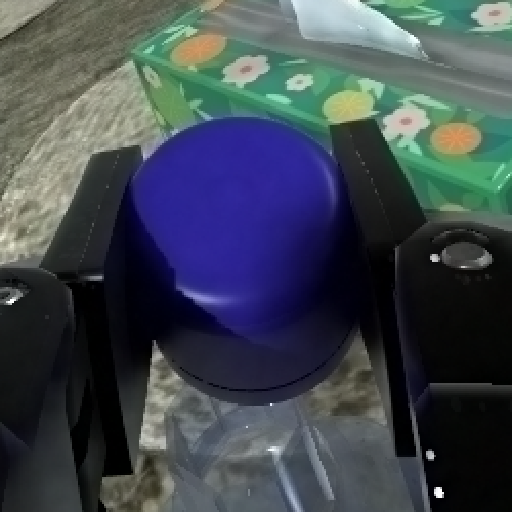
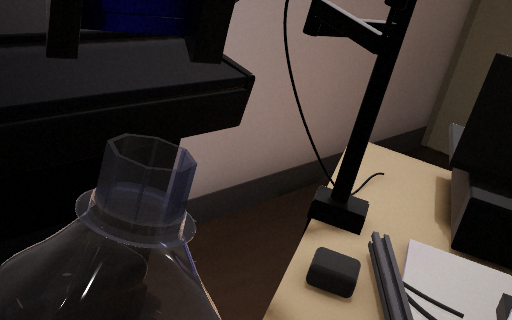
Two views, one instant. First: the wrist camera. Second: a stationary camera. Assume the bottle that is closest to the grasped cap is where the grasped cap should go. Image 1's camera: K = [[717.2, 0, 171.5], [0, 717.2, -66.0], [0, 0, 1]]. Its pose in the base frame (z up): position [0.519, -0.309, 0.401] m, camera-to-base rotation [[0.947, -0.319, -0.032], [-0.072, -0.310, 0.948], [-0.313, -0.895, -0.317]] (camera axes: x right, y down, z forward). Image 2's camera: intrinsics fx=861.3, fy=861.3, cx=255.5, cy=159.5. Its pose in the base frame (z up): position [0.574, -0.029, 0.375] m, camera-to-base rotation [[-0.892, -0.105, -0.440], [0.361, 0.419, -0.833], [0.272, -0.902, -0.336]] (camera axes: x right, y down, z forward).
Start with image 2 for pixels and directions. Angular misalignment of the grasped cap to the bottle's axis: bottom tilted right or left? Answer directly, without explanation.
right
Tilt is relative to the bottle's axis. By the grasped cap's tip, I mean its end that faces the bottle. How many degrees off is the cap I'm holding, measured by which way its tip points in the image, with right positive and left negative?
11°
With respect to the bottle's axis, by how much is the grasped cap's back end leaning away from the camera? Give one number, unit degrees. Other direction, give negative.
+13
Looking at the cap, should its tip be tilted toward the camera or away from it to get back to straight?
away
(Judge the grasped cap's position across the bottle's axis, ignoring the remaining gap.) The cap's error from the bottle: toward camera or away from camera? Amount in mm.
Away from camera, 1.6 mm.
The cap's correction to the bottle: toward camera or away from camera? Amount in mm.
Toward camera, 1.6 mm.
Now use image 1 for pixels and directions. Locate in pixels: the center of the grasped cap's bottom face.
(251, 288)
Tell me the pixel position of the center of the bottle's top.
(232, 419)
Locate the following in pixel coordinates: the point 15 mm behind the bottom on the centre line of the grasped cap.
(237, 223)
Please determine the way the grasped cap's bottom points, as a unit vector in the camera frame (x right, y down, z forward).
[0.18, 0.81, 0.56]
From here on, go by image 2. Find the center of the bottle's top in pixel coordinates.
(152, 151)
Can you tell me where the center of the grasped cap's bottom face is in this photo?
(133, 32)
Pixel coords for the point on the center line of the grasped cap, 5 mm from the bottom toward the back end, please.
(134, 11)
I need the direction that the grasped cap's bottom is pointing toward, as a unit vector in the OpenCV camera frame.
[-0.07, 0.99, 0.15]
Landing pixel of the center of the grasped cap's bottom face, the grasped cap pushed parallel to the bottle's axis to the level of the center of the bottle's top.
(108, 138)
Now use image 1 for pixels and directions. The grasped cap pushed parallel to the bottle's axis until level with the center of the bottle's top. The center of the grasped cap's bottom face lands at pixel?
(305, 432)
